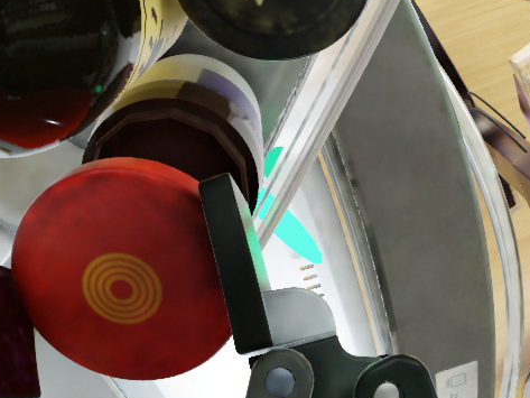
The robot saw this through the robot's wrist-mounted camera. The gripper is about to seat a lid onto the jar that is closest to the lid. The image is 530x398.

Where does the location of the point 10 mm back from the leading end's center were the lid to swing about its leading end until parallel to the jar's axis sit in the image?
[121, 291]

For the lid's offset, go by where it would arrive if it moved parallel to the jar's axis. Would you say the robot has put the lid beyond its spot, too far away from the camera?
Yes

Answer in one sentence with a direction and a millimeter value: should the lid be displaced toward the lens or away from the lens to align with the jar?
It should be displaced 5.6 mm toward the lens.

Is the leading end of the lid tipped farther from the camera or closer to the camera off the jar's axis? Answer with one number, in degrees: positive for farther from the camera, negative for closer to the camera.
7

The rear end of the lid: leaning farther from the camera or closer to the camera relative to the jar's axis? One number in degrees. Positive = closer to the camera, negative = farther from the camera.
7

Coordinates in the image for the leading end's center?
[130, 269]

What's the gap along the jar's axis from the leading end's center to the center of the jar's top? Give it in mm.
37.5 mm

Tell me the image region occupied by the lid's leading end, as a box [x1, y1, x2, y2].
[23, 156, 247, 360]

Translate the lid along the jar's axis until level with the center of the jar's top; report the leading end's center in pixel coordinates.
[157, 208]

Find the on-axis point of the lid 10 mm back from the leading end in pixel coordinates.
[122, 287]

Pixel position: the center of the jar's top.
[163, 195]

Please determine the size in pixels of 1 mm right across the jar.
3.0

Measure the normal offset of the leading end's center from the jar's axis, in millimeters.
5.6 mm
